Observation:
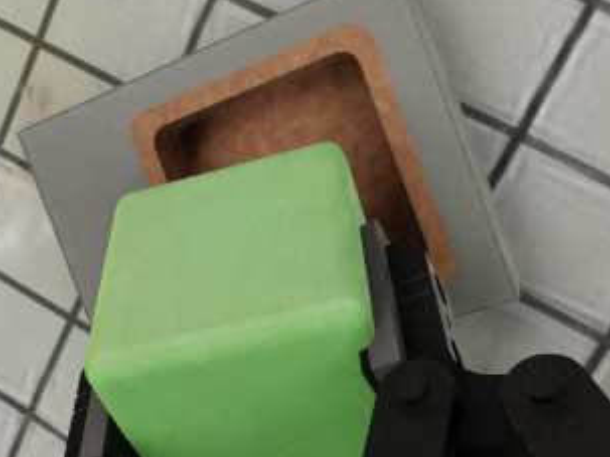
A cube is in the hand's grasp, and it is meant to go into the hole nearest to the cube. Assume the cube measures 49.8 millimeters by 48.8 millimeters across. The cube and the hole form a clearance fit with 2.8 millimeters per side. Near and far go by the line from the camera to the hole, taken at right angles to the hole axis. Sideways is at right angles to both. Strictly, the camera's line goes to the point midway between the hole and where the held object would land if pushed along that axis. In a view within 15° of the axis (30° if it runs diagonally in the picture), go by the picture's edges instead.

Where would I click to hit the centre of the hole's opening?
(285, 195)
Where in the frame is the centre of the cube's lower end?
(258, 246)
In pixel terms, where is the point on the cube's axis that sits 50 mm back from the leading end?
(259, 427)
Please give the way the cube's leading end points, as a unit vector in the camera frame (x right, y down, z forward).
[0.01, -0.63, 0.77]
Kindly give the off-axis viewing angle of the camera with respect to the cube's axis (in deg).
40 deg
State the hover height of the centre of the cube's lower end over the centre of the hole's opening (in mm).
17.8 mm
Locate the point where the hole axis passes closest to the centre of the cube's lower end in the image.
(265, 204)
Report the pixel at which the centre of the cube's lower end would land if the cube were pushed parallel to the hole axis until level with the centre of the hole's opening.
(279, 235)
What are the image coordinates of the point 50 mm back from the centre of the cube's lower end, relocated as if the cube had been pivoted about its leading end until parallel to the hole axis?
(174, 294)
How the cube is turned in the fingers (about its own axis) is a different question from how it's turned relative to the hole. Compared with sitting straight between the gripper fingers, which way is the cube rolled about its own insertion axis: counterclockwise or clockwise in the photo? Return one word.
clockwise
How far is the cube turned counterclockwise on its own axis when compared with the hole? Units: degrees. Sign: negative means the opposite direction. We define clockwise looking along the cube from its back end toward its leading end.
-8
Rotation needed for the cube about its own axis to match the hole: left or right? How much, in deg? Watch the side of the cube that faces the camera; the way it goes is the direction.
left, 8 deg
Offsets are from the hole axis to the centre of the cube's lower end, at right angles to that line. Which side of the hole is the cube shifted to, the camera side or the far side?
The far side, 5.9 mm.
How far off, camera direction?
5.9 mm too far from the camera.
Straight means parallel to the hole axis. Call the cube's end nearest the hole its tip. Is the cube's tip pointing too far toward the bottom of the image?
No
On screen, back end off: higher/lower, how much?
Lower, 35°
